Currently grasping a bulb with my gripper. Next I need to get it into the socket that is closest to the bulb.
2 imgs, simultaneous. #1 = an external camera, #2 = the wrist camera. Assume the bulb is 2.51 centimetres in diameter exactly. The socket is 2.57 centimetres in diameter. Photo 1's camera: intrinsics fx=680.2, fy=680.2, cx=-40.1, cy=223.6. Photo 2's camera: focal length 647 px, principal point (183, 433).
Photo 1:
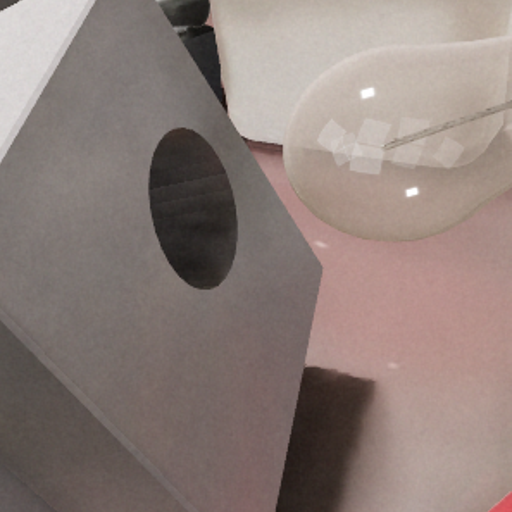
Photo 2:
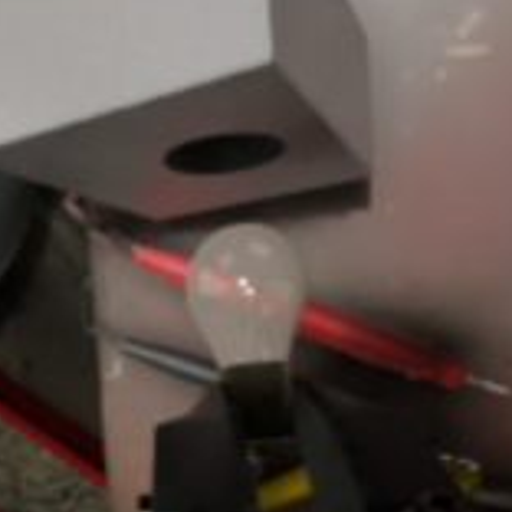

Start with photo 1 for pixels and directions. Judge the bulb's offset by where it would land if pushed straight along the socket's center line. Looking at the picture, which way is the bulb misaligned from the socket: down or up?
Up
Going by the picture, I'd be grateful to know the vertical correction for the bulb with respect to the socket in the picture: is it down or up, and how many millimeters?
Down, 2 mm
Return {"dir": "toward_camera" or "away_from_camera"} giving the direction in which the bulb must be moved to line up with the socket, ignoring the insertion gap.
{"dir": "toward_camera"}
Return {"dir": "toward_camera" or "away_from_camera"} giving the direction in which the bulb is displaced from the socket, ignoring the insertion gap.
{"dir": "away_from_camera"}
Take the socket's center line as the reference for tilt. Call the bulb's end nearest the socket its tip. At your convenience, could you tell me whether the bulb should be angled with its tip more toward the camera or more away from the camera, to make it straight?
Toward
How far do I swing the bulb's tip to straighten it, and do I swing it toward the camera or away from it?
2°, toward the camera
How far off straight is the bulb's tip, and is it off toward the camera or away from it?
2°, away from the camera
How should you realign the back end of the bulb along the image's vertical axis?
Tilt it down
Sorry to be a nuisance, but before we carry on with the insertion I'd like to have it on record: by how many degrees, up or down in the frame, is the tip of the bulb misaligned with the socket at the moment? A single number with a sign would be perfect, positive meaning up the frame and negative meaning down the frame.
-8°
